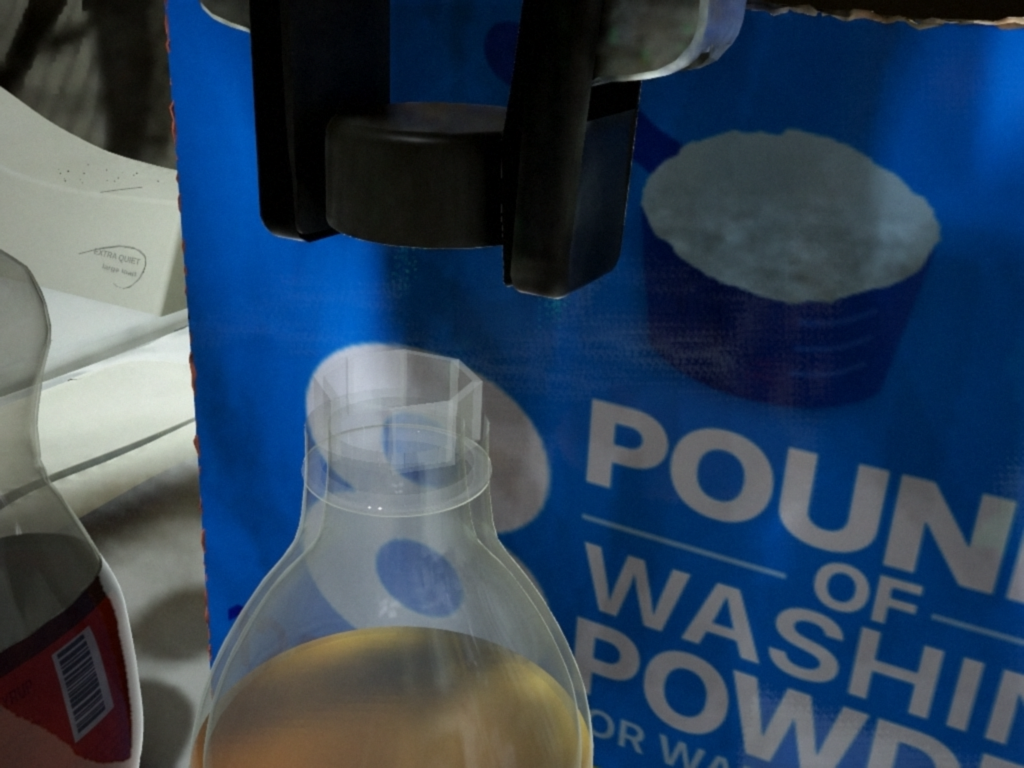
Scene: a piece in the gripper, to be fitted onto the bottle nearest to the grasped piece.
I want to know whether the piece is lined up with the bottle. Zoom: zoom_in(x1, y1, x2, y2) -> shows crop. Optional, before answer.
zoom_in(100, 60, 710, 670)
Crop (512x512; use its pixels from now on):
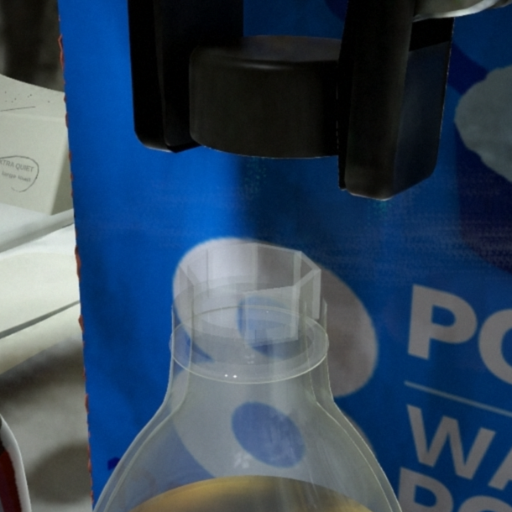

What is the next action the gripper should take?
Move the piece 6 mm left and 7 mm away from the camera. Then guide it straight on.

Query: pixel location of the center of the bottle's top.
(250, 266)

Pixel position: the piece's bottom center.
(286, 133)

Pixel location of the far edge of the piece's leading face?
(285, 113)

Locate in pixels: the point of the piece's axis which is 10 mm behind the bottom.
(287, 69)

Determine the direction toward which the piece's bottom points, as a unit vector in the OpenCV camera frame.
[-0.03, 0.92, 0.38]

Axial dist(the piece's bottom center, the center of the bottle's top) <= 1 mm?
no

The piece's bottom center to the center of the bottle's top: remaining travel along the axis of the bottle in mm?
26 mm

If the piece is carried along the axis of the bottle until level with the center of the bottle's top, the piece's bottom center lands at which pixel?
(282, 283)
